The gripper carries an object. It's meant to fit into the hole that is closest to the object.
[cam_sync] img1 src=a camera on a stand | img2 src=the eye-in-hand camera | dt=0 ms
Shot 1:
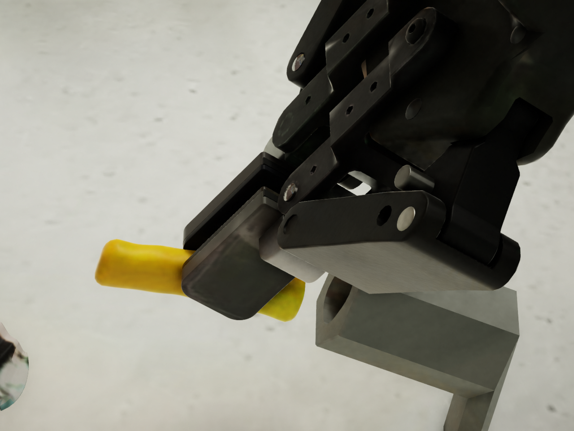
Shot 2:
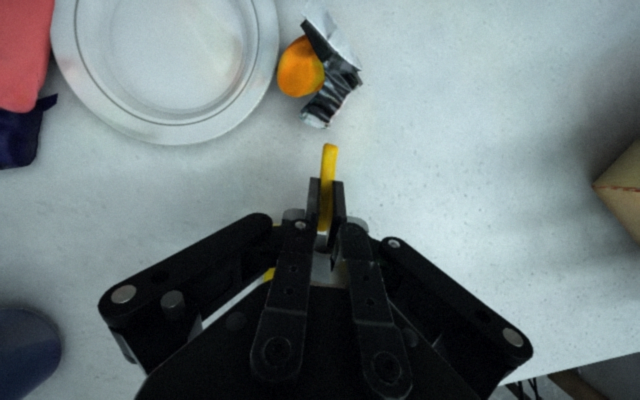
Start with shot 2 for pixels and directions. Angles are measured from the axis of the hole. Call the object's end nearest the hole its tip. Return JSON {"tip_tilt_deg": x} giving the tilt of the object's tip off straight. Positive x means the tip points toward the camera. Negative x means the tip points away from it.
{"tip_tilt_deg": 9}
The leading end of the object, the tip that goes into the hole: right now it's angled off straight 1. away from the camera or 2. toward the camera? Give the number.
2
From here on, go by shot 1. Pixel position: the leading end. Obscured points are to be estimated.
(302, 298)
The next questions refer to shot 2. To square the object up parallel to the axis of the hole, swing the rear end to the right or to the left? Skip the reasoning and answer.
right
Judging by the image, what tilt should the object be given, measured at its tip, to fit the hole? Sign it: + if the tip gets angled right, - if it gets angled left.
-3°
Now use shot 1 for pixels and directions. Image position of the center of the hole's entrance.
(338, 290)
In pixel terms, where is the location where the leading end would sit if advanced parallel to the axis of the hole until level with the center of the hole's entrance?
(334, 309)
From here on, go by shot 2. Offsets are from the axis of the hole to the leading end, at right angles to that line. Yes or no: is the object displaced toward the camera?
No
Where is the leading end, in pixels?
(318, 229)
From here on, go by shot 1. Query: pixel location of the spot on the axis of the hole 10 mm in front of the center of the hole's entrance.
(304, 278)
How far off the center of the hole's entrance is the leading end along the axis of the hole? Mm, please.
9 mm
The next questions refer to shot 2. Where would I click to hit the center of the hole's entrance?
(323, 245)
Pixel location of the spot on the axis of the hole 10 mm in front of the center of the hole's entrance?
(326, 231)
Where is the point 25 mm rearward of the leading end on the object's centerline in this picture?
(324, 190)
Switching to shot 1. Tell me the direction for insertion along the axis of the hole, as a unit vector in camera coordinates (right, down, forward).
[0.90, 0.33, 0.28]
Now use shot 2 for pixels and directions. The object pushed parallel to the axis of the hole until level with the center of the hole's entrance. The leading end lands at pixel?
(315, 242)
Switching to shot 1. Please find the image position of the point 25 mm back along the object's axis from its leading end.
(207, 280)
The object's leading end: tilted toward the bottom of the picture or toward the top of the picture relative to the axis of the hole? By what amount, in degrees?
8° up
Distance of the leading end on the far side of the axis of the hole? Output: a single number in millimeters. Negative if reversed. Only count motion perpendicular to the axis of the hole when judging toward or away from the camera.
-2
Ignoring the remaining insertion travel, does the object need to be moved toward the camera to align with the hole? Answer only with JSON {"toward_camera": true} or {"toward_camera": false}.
{"toward_camera": false}
